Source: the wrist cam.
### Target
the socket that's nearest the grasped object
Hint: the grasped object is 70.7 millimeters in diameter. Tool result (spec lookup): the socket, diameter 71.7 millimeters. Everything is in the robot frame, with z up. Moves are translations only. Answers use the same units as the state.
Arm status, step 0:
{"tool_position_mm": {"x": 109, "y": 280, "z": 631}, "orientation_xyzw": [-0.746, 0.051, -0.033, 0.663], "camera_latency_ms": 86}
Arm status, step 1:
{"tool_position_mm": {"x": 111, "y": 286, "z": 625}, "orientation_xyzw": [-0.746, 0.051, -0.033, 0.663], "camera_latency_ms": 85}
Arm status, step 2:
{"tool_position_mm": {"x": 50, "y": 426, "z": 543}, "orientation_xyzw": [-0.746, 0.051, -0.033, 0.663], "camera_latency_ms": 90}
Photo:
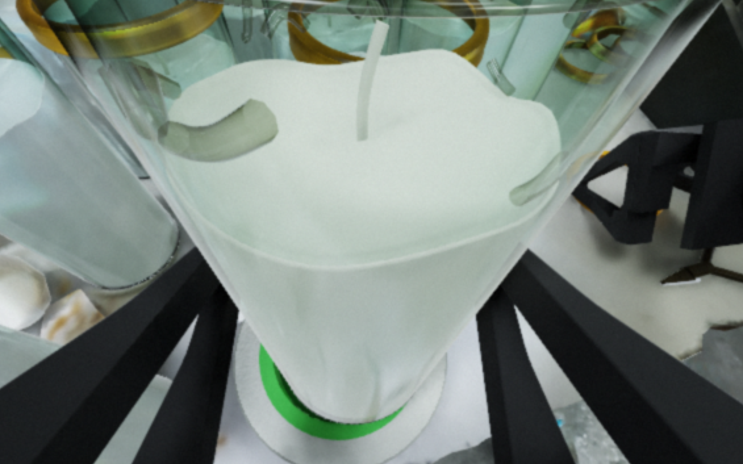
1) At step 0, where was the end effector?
{"x": 109, "y": 280, "z": 631}

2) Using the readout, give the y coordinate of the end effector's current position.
426 mm
